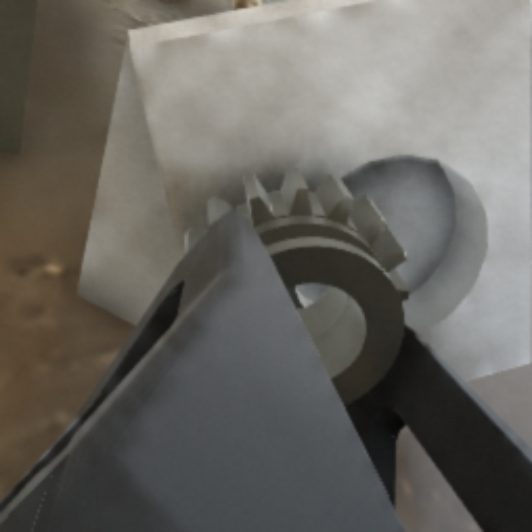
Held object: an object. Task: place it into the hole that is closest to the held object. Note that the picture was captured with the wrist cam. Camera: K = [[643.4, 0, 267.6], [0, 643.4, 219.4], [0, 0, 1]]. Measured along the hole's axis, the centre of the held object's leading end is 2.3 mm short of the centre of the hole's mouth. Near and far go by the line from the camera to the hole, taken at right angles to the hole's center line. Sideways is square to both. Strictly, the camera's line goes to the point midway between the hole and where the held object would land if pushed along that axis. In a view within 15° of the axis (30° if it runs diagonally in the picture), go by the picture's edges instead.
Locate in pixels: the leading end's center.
(286, 268)
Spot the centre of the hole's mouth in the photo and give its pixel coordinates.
(392, 255)
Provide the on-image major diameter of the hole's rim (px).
207 px
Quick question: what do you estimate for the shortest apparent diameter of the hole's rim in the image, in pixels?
174 px
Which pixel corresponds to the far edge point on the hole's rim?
(439, 323)
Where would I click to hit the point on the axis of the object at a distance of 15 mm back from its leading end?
(299, 311)
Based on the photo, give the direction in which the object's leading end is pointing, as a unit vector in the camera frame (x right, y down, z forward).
[-0.12, -0.39, 0.91]
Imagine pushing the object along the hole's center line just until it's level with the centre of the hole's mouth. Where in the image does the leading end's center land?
(283, 263)
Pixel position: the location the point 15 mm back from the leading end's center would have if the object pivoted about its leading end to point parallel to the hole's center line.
(308, 308)
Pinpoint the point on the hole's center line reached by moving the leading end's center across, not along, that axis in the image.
(397, 260)
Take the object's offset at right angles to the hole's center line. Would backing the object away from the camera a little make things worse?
No
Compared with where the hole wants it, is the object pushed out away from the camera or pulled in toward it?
Pulled in
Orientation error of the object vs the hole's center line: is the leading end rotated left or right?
Right
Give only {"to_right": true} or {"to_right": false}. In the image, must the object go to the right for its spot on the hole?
{"to_right": true}
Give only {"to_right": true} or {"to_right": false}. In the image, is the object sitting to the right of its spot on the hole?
{"to_right": false}
